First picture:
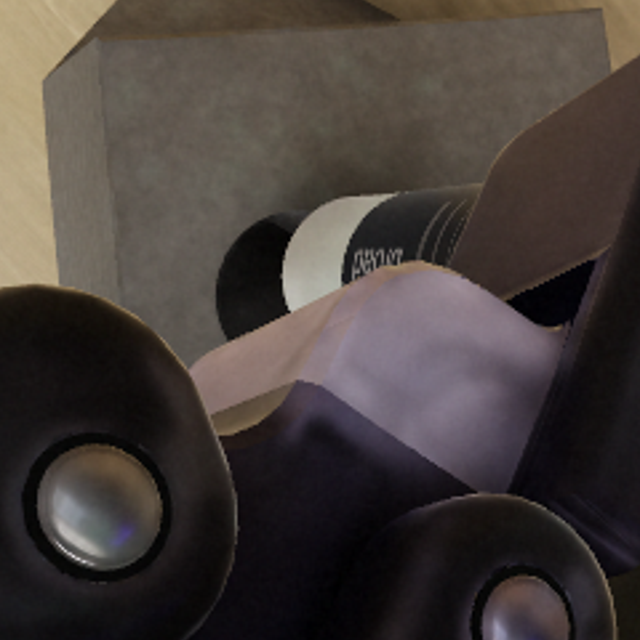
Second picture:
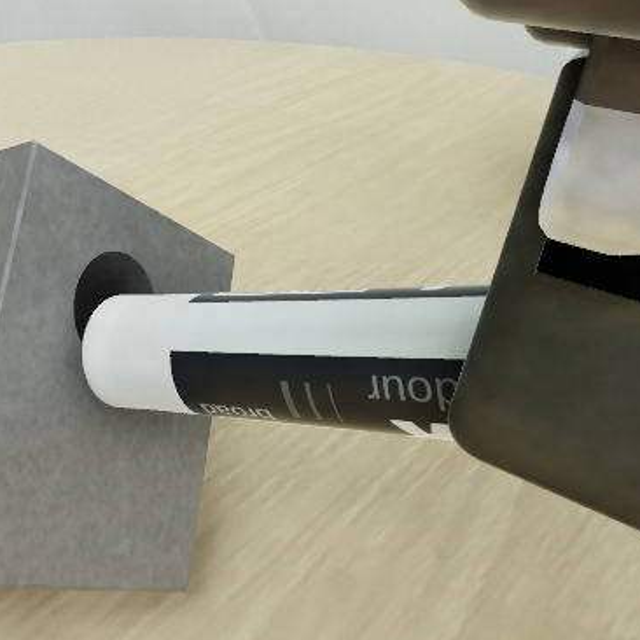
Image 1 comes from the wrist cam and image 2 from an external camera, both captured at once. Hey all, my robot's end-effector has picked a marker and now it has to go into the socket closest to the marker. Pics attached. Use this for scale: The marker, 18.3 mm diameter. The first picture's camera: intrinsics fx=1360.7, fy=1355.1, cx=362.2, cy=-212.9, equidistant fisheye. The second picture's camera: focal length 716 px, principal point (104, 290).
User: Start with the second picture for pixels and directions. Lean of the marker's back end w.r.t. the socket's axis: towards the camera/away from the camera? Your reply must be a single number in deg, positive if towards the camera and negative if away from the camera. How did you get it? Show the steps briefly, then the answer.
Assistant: If it were straight, the marker would be seen about 46° from end-on
It's seen about 46° from end-on
Its back end leans 46 - 46 = 0°
Final answer: 0
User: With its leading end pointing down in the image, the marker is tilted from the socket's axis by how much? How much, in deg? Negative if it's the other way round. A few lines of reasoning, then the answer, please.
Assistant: Leading end at (121, 350)
30 mm back along its center line: (282, 356)
If it were straight, that would be at (282, 354)
The difference has a component of 1.4 px down in the image
At about 7.5 px/mm, that's 1.4 / 7.5 = 0.2 mm
Its back end leans asin(0.2 / 30) = 0° that way
Final answer: 0
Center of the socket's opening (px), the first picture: (300, 295)
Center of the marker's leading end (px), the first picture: (358, 276)
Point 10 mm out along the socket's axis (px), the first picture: (331, 298)
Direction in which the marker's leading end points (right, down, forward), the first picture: [-0.37, 0.32, 0.87]
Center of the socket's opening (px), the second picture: (117, 309)
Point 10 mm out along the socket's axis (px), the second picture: (163, 308)
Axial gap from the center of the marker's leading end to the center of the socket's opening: 1.1 mm
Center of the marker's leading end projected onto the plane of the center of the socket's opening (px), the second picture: (116, 350)
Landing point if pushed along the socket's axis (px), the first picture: (355, 276)
